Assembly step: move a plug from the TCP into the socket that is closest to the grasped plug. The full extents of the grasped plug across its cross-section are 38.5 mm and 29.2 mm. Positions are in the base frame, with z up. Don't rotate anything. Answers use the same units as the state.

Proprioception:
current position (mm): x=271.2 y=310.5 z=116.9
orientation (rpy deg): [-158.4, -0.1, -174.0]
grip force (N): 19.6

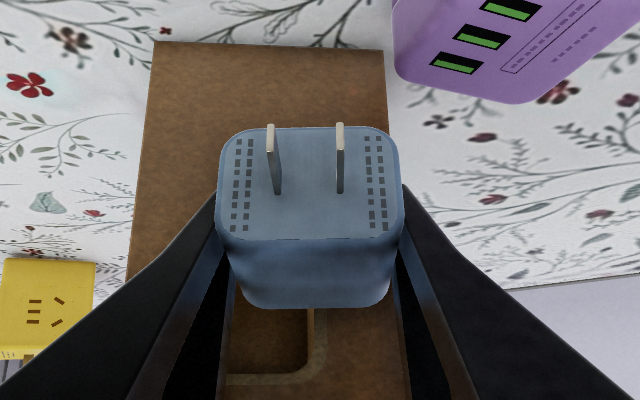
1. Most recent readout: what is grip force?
19.6 N

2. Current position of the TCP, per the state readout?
x=271.2 y=310.5 z=116.9
